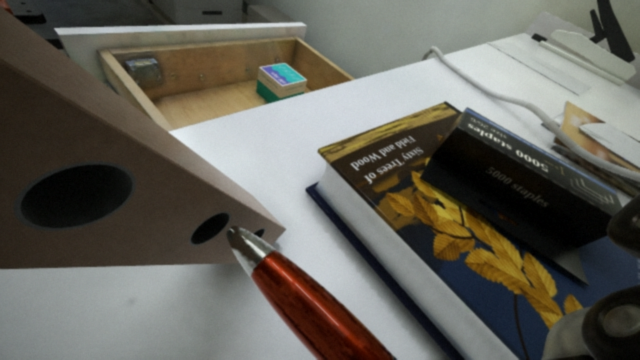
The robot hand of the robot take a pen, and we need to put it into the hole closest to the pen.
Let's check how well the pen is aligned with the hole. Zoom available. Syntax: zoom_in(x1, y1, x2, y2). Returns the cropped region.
zoom_in(130, 120, 340, 330)
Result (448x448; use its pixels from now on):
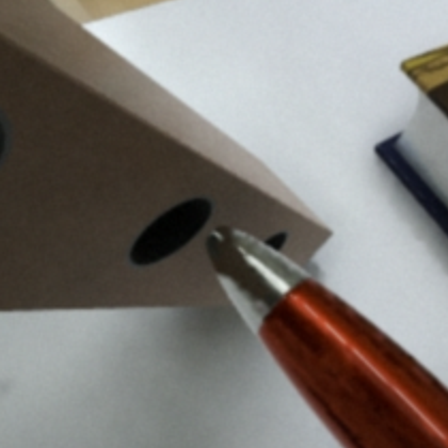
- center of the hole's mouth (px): [173, 231]
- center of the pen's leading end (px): [215, 235]
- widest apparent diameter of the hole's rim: 98 px
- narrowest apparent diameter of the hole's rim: 38 px
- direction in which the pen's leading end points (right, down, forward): [-0.76, -0.56, 0.34]
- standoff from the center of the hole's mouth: 5.0 mm
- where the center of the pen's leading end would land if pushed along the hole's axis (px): [193, 211]
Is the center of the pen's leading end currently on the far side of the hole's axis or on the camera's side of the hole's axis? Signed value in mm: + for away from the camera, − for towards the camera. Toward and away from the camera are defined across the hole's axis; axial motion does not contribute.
-1.0
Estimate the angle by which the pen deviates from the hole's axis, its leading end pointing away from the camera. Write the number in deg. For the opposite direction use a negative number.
5
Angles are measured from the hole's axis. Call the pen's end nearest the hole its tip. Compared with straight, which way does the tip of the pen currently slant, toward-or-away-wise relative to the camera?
Away from the camera
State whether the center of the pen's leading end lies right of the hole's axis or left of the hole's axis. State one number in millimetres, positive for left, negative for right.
-3.8
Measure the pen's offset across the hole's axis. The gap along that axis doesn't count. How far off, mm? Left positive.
-3.8 mm
